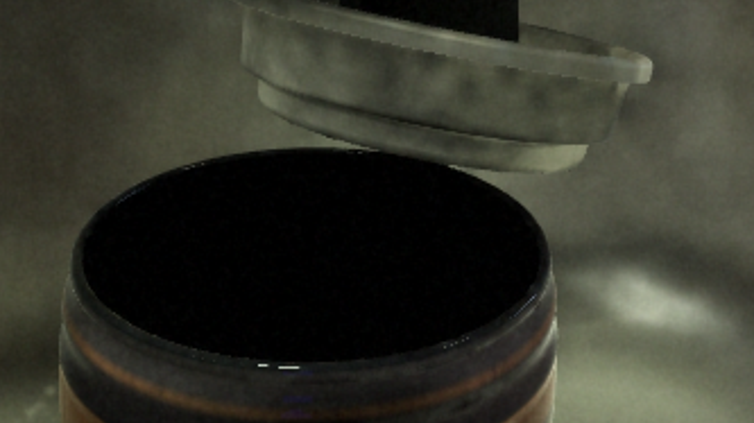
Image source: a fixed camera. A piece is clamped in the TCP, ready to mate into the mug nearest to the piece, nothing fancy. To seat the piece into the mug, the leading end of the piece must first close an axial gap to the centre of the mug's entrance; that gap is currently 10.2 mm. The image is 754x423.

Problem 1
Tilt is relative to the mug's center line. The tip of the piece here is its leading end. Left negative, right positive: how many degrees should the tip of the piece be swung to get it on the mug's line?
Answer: 9°
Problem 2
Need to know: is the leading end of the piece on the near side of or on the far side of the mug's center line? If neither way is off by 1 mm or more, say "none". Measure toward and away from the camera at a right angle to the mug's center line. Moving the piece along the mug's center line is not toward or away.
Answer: far side
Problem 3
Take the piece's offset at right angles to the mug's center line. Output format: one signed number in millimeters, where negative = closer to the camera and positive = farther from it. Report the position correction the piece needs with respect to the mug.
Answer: -25.6
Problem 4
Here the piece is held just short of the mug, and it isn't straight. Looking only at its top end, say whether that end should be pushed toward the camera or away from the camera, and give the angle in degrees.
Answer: Toward the camera, 12°
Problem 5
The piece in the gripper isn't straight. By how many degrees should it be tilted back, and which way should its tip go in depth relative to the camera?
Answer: 12°, tip away from the camera
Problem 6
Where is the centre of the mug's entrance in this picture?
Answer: (315,237)
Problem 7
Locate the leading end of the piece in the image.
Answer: (418,134)
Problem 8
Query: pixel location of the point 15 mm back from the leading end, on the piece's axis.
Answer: (433,60)
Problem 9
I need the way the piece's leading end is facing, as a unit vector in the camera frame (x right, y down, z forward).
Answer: [-0.20, 0.97, 0.16]
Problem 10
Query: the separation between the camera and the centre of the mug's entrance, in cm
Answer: 21.2 cm
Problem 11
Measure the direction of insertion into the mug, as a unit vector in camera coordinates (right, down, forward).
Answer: [-0.04, 0.93, 0.38]
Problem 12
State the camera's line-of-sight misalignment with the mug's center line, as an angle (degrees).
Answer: 63°
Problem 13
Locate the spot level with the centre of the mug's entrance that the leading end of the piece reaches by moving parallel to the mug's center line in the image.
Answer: (416,182)
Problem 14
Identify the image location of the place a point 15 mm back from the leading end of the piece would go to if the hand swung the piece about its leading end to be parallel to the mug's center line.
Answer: (422,62)
